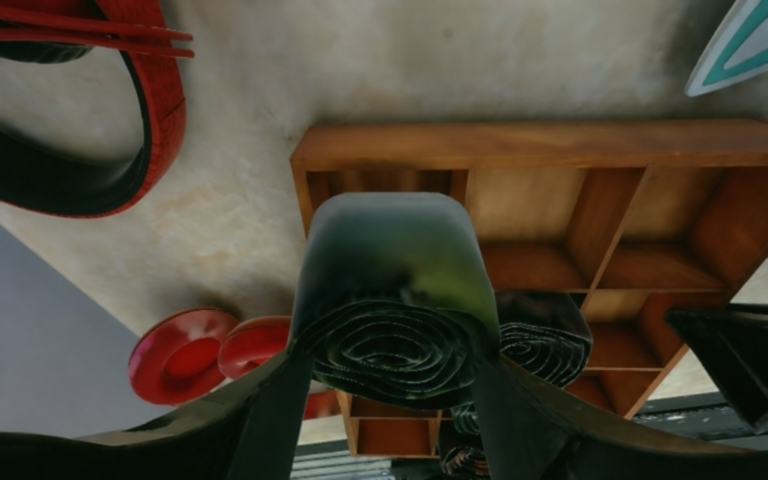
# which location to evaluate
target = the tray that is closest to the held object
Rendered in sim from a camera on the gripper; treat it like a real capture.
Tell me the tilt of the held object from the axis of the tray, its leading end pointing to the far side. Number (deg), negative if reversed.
-5
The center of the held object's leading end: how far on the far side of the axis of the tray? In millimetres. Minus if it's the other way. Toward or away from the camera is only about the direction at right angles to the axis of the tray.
-0.9
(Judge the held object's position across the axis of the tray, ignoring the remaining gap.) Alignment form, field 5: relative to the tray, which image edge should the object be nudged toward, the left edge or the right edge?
Left edge
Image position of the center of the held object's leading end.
(390, 254)
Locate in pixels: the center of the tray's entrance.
(388, 236)
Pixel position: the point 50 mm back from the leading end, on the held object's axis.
(389, 339)
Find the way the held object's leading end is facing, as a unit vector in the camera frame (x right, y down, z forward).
[0.03, -0.67, 0.74]
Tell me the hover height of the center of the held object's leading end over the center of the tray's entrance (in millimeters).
16.4 mm
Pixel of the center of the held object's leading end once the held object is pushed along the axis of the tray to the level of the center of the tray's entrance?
(391, 235)
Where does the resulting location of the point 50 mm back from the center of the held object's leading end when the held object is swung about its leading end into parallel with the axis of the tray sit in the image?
(389, 332)
